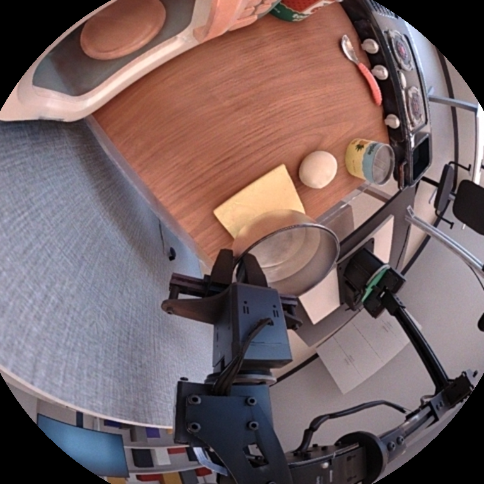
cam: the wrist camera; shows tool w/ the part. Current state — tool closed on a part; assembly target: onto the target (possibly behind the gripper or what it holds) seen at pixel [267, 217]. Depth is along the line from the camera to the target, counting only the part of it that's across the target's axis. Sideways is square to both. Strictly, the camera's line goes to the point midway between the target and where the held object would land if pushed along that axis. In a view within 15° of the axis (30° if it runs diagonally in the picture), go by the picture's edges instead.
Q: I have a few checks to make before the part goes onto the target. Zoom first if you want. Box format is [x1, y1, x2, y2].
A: [130, 120, 350, 340]
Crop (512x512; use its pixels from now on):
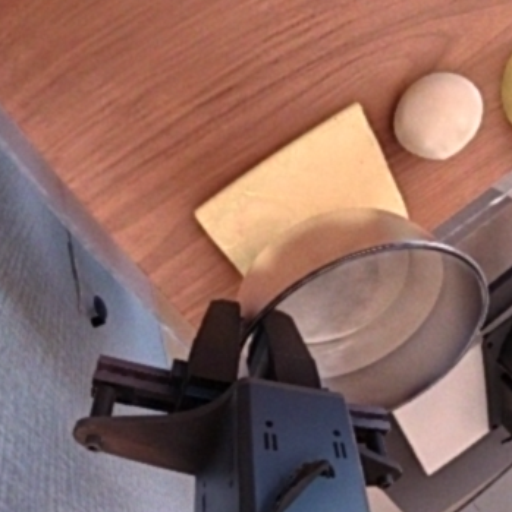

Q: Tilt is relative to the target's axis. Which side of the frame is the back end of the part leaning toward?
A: Left

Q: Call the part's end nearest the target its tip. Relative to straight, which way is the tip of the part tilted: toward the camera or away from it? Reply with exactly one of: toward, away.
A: toward

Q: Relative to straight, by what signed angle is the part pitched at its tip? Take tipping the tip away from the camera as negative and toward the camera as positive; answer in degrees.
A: +3°
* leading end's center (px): [332, 283]
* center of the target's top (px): [320, 227]
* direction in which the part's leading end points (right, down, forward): [-0.21, -0.64, 0.74]
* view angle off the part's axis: 46 deg
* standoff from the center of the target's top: 44 mm
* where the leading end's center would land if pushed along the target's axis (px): [298, 245]
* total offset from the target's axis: 16 mm
